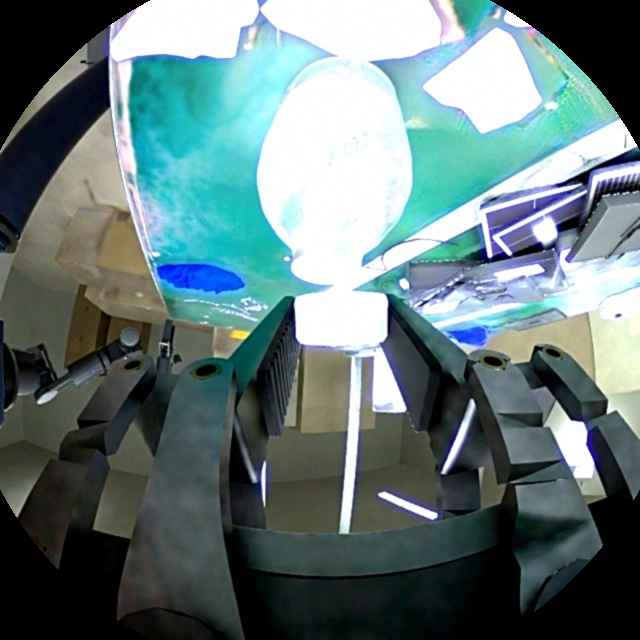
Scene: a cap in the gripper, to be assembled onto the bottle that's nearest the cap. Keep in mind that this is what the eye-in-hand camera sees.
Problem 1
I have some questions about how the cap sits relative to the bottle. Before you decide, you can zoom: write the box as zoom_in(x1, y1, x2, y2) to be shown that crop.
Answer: zoom_in(250, 190, 410, 350)
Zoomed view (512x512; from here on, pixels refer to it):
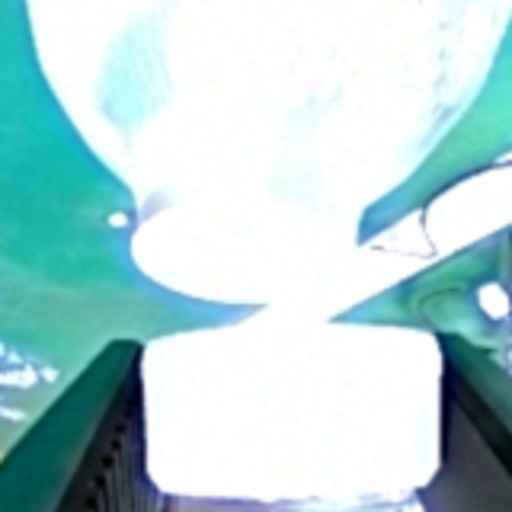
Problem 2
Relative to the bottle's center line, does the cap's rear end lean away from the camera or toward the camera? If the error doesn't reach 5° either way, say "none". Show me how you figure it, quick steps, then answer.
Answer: If it were straight, the cap would be seen about 70° from end-on
It's seen about 83° from end-on
Its rear end leans 83 - 70 = 13° away from the camera, so its leading end points toward the camera
Final answer: Away
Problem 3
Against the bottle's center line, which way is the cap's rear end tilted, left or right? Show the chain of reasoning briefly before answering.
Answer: Leading end at (290, 345)
10 mm back along its center line: (292, 427)
If it were straight, that would be at (288, 424)
The difference has a component of 5.3 px right
At about 8.36 px/mm, that's 5.3 / 8.36 = 0.6 mm
Its rear end leans asin(0.6 / 10) = 3° that way, so its leading end points left
Final answer: Right
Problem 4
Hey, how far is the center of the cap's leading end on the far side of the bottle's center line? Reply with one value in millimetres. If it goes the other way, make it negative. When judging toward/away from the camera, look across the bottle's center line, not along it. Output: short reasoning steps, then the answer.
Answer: Leading end at (290, 345), bottle at (244, 257)
Gap along the axis ≈ 14.7 mm
Pushed straight on, it lands at (293, 238)
Its miss has a component of 20.7 px toward the camera
Scale that way ≈ 3.47 px/mm
Offset = 20.7 / 3.47 = 6.0 mm
Final answer: -6.0
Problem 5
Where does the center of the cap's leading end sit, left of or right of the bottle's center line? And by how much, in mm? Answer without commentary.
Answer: Right, 6.3 mm
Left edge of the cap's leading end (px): (144, 348)
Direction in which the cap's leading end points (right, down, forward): [-0.02, -1.00, 0.03]
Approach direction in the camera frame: [0.05, -0.96, 0.26]
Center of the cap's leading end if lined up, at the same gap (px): (239, 359)
